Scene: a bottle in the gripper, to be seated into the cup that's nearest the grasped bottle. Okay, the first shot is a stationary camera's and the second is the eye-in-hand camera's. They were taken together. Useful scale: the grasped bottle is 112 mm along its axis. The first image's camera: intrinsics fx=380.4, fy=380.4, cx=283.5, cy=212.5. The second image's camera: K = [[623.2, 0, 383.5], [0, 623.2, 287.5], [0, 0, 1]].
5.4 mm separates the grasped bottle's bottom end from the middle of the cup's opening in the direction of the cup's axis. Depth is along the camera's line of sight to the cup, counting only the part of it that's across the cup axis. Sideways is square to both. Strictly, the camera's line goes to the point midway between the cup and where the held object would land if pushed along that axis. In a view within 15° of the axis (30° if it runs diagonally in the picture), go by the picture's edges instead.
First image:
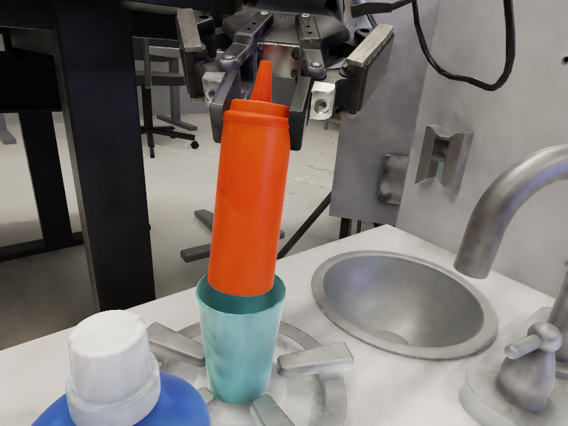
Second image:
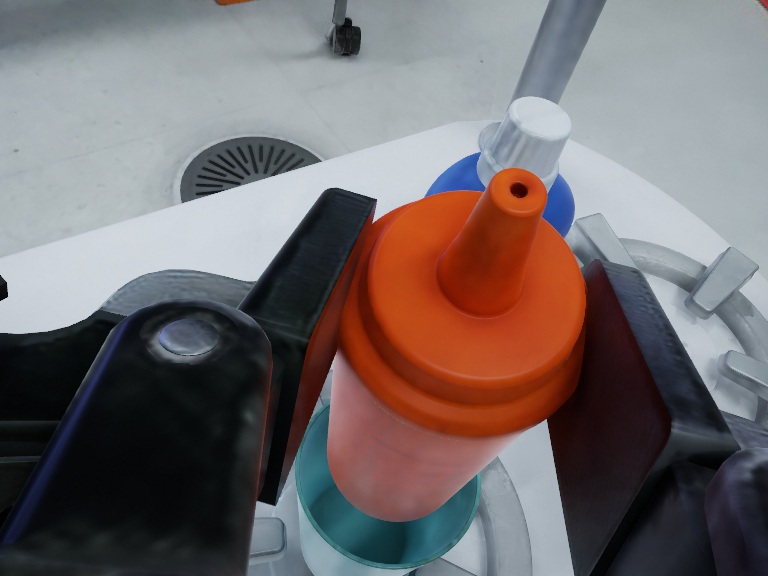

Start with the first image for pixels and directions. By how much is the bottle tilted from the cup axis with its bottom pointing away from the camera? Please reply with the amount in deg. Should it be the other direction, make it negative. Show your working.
Bottom at (240, 282)
50 mm back along its center line: (250, 190)
If it were straight, that would be at (243, 194)
The difference has a component of 5.3 px further from the camera
At about 0.68 px/mm, that's 5.3 / 0.68 = 7.8 mm
Its back end leans asin(7.8 / 50) = 9° that way, so its bottom points nearer to the camera
=> -9

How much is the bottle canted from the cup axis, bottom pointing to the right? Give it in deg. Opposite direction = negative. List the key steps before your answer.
Bottom at (240, 282)
50 mm back along its center line: (250, 190)
If it were straight, that would be at (243, 194)
The difference has a component of 7.8 px to the right
At about 2.04 px/mm, that's 7.8 / 2.04 = 3.8 mm
Its back end leans asin(3.8 / 50) = 4° that way, so its bottom points to the left
=> -4

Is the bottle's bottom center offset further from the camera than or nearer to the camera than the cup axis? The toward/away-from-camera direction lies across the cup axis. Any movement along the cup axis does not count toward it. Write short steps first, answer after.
The first image: bottom at (240, 282), cup at (241, 287)
The second image: bottom at (395, 449), cup at (390, 468)
Let g be the gap along the axis, d the offset away from the first image's camera, and s the offset to the right in the first image
s ≈ -0.5 mm
In the first image it looks 2.9 mm out along the axis: 0.83 g + 0.56 d = 2.9
In the second image it looks 4.7 mm out along the axis: 0.38 g - 0.83 d - 0.4 s = 4.7
Solving: g = 5.5 mm, d = -2.9 mm
=> Nearer
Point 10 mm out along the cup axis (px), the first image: (241, 271)
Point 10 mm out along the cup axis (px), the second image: (397, 453)
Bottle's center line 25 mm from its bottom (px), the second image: (408, 423)
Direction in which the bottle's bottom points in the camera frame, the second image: [-0.09, 0.45, 0.89]
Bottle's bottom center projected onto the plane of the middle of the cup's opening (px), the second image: (392, 457)
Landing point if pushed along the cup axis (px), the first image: (240, 290)
